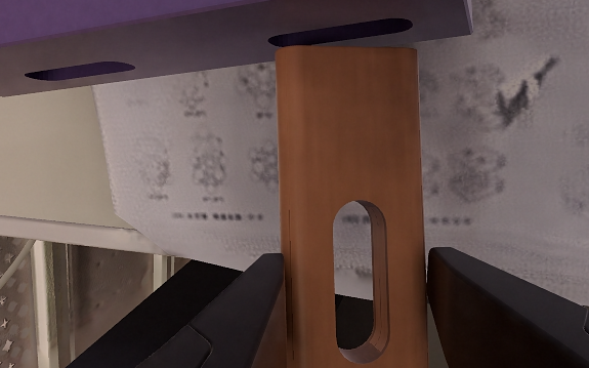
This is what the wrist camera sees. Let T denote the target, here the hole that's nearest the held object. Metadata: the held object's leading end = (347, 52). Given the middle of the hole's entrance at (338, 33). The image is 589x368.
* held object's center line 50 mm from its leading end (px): (355, 305)
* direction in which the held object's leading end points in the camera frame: [-0.03, -1.00, 0.04]
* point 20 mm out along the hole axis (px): (342, 133)
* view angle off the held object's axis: 76 deg
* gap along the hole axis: 0.40 cm
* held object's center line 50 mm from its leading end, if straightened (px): (358, 306)
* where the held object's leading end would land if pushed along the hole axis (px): (346, 33)
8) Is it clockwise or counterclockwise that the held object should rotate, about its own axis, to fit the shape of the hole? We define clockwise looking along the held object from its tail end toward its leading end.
counterclockwise
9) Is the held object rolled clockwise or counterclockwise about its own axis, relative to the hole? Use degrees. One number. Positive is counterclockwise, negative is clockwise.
-31
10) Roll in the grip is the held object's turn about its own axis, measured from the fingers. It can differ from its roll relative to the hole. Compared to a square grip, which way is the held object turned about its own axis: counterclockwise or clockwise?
clockwise
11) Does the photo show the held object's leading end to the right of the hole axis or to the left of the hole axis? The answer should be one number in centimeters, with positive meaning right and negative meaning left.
0.16
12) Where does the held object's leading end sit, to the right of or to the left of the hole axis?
right
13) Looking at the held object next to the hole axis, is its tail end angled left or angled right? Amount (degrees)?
left, 1 deg
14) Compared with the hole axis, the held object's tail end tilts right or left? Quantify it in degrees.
left, 1 deg
